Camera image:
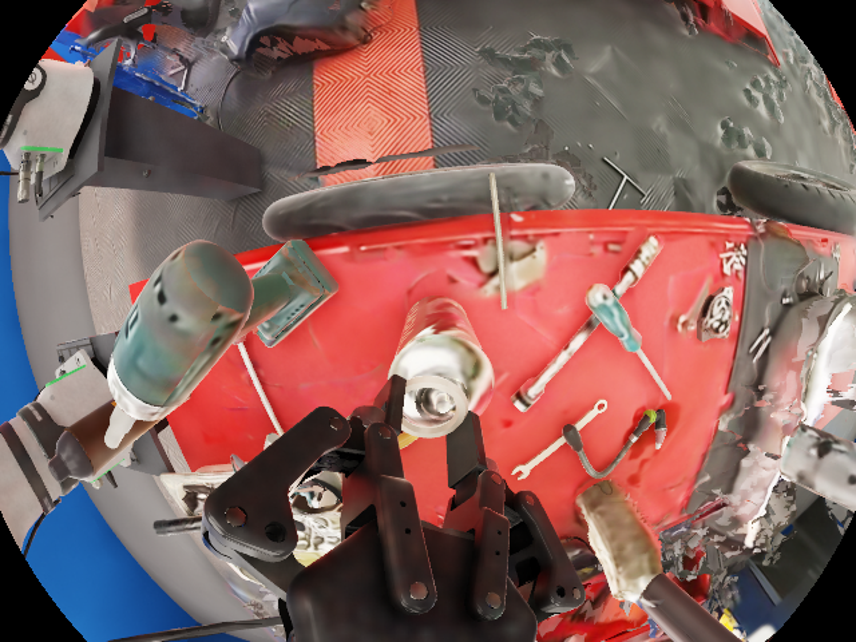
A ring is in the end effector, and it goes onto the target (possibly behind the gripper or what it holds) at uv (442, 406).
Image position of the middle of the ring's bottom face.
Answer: [427, 405]
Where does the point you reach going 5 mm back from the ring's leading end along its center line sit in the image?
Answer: [427, 411]
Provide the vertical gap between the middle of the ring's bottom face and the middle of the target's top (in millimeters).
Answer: 5.8 mm
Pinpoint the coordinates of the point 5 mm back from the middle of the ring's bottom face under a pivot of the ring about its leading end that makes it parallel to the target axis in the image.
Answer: [427, 409]
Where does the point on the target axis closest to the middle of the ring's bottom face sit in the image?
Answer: [443, 412]
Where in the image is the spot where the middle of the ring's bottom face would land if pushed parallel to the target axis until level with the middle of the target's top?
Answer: [427, 399]
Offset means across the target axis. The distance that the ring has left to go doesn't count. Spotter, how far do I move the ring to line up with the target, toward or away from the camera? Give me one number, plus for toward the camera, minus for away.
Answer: -4.6 mm
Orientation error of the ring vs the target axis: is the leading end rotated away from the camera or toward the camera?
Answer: Toward
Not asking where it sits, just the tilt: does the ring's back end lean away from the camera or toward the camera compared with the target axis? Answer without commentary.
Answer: Away
